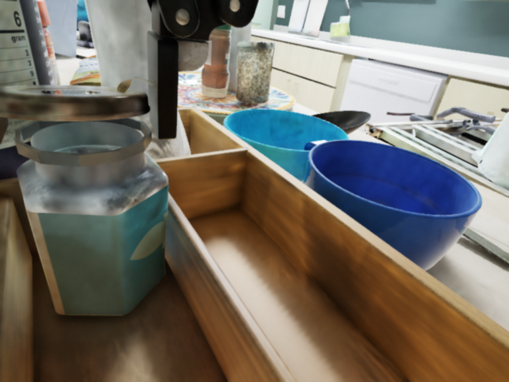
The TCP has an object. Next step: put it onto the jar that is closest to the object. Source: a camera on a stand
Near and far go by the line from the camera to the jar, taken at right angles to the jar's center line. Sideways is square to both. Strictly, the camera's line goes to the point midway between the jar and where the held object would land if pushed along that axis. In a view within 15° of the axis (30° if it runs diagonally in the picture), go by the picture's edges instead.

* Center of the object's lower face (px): [78, 110]
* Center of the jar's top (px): [88, 130]
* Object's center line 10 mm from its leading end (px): [73, 81]
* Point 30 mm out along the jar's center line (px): [72, 39]
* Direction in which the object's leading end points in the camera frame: [-0.06, 0.93, 0.37]
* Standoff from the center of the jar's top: 0.0061 m
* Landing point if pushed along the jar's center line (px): [81, 126]
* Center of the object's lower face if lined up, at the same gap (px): [85, 114]
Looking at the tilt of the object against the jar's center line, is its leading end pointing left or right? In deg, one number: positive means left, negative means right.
1
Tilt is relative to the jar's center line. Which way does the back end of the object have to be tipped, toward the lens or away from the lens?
Toward the lens
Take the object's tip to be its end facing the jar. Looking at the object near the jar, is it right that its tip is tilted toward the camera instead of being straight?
Yes
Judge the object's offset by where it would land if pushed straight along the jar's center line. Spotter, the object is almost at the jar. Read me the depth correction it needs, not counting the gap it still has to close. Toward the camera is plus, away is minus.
+4.9 mm
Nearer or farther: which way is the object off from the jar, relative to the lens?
Farther
